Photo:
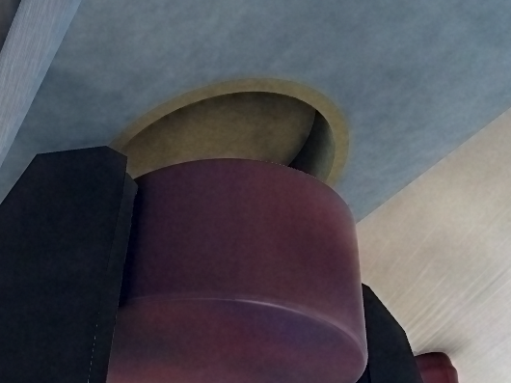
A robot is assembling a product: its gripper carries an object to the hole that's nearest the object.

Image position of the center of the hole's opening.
(211, 192)
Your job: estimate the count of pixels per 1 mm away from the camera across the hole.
3.9
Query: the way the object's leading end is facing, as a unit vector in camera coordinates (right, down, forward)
[0.12, -0.80, 0.59]
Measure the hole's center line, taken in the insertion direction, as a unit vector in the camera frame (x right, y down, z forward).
[-0.12, -0.80, 0.59]
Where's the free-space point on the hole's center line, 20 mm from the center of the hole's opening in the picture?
(235, 304)
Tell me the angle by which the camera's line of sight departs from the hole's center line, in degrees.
52
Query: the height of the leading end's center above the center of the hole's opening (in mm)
13.1
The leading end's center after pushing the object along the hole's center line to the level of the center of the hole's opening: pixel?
(198, 177)
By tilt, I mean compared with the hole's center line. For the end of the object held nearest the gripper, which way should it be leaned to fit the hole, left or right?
right
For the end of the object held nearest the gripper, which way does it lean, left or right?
left
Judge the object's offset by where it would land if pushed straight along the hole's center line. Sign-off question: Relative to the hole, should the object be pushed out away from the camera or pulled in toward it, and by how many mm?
Out away from the camera, 4.3 mm
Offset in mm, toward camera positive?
4.3 mm
